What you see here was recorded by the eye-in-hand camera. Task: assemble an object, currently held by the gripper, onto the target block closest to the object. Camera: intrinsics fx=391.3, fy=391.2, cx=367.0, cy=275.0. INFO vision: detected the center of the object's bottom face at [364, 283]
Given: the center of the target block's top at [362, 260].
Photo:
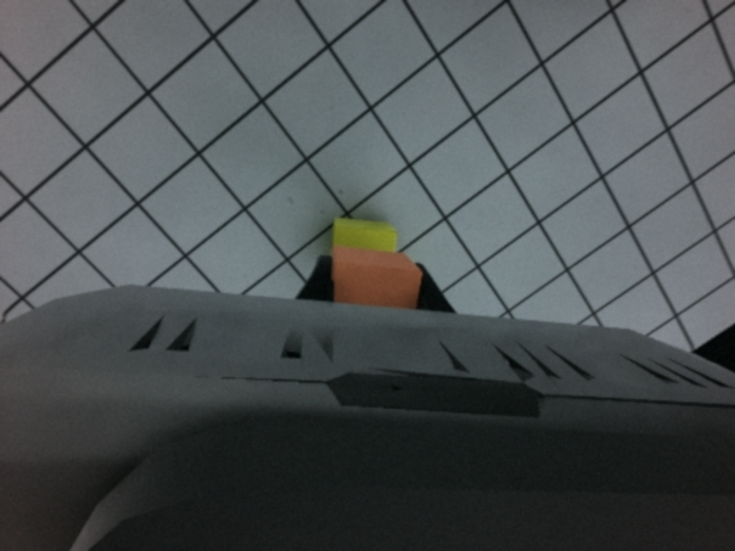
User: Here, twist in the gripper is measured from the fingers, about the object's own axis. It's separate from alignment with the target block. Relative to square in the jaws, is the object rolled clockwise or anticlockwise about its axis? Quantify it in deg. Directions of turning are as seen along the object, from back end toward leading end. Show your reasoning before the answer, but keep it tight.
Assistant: Across its leading end, its midline runs from [328, 279] to [400, 286]
Square in the fingers, that would run from [328, 280] to [400, 286]
So it's rolled about 0°
=> 0°
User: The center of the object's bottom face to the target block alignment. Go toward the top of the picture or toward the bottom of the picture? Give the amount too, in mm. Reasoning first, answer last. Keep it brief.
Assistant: Leading end at [364, 283], target block at [362, 260]
Gap along the axis ≈ 26.0 mm
Pushed straight on, it lands at [361, 269]
Its miss has a component of 9.5 px toward the bottom of the picture
Scale that way ≈ 1.81 px/mm
Offset = 9.5 / 1.81 = 5.2 mm
=> Up, 5.2 mm
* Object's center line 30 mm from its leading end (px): [372, 304]
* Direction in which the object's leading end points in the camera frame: [-0.11, -0.27, 0.96]
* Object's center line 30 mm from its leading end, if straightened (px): [370, 304]
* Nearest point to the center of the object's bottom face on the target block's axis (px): [366, 272]
